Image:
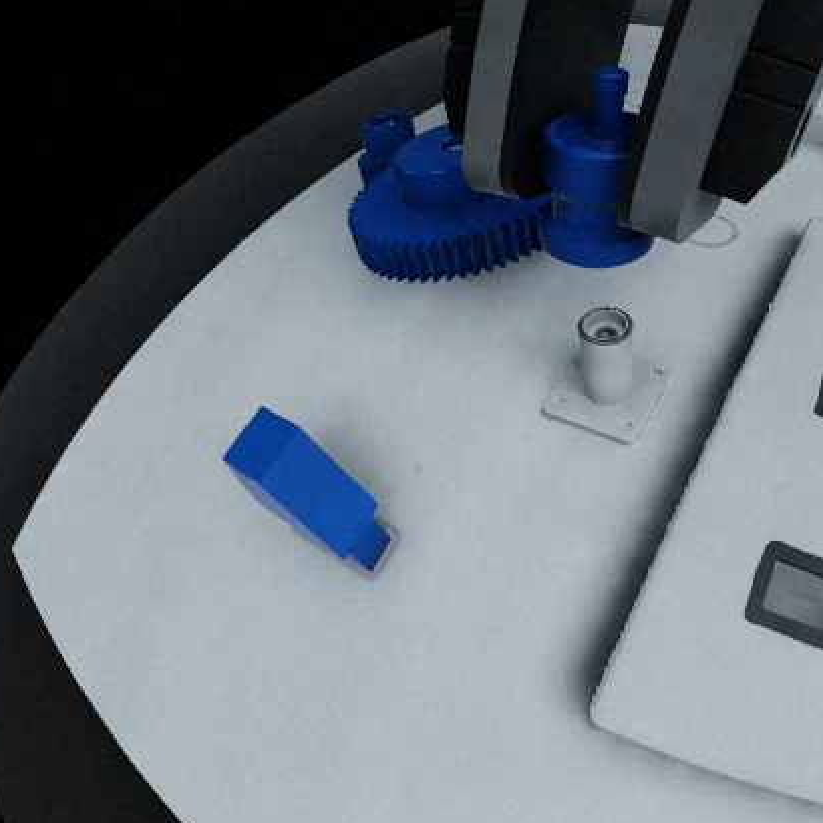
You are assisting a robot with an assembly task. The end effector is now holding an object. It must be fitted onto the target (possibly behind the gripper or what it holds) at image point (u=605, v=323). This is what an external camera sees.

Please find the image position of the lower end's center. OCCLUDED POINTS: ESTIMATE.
(597, 235)
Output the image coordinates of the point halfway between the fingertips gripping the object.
(612, 139)
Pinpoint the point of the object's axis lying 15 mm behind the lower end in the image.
(605, 129)
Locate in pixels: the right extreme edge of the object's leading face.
(654, 236)
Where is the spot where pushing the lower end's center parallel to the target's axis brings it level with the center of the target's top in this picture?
(600, 330)
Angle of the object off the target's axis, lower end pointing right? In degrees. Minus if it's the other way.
-4
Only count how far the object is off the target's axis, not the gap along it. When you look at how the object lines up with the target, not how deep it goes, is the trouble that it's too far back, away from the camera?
No
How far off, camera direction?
1.5 mm too close to the camera.
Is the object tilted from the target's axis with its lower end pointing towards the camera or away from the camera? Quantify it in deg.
Away, 2°
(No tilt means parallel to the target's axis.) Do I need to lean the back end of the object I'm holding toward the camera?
No.
